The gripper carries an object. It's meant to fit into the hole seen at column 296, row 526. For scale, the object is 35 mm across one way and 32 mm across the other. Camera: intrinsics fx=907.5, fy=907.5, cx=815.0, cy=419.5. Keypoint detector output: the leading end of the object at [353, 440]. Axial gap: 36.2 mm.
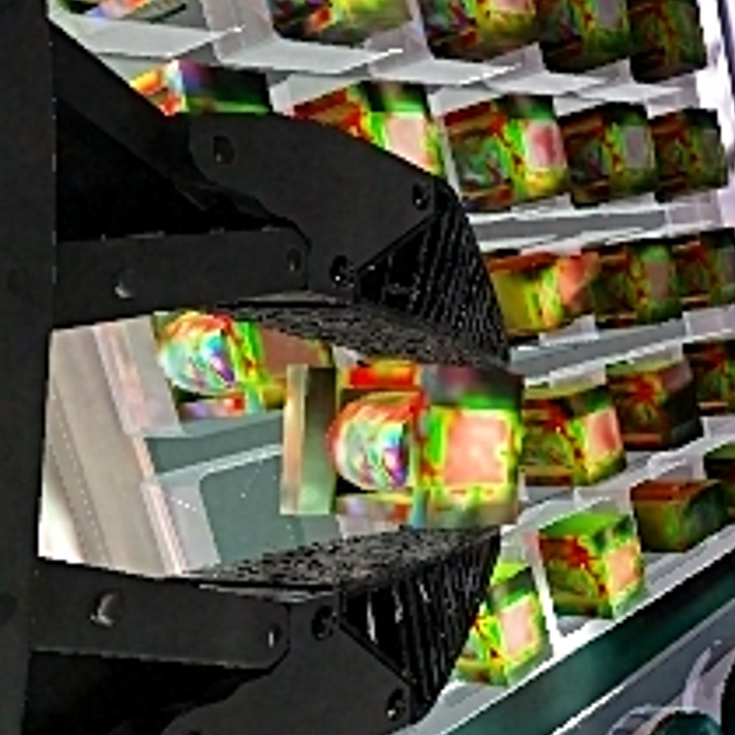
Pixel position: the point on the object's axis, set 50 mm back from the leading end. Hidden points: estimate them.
[473, 447]
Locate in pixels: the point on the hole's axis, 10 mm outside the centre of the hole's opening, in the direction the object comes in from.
[319, 527]
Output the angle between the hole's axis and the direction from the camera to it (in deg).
30.4 deg
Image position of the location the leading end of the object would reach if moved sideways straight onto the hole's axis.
[383, 528]
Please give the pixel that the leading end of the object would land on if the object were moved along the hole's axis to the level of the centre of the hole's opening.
[267, 444]
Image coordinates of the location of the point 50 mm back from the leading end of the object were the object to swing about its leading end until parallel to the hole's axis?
[499, 432]
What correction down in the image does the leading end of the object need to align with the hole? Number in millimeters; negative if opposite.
+21.3
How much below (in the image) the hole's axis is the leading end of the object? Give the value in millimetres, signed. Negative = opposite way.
-21.3
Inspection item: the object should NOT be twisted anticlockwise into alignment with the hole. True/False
False
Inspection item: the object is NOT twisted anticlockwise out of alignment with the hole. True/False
True
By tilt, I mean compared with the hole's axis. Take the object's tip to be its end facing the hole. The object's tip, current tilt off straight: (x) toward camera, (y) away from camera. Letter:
y
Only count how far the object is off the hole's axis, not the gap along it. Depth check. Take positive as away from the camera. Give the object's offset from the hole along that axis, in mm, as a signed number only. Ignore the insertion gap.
-8.2
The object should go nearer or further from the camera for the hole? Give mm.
Further, 8.2 mm.
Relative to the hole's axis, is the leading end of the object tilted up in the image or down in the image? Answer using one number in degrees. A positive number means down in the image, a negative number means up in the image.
-3.7
